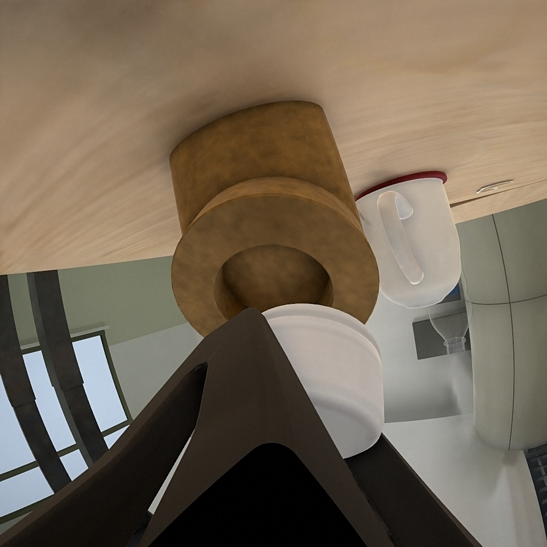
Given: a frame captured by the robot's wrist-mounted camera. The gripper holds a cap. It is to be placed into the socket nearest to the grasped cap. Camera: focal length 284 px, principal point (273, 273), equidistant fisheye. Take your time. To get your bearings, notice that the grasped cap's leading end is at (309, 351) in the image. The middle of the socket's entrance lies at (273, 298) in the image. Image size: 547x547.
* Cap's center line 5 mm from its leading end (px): (306, 368)
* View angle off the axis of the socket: 39 degrees
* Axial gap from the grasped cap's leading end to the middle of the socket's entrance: 19.8 mm
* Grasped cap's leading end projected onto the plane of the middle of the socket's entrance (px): (307, 297)

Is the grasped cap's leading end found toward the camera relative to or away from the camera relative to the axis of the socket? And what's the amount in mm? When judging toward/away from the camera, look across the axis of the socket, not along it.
0.4 mm toward

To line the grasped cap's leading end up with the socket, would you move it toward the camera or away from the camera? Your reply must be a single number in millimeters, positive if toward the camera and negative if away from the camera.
-0.4

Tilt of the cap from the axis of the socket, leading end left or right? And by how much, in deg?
9 degrees right

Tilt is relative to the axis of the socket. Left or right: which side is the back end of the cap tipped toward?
Left
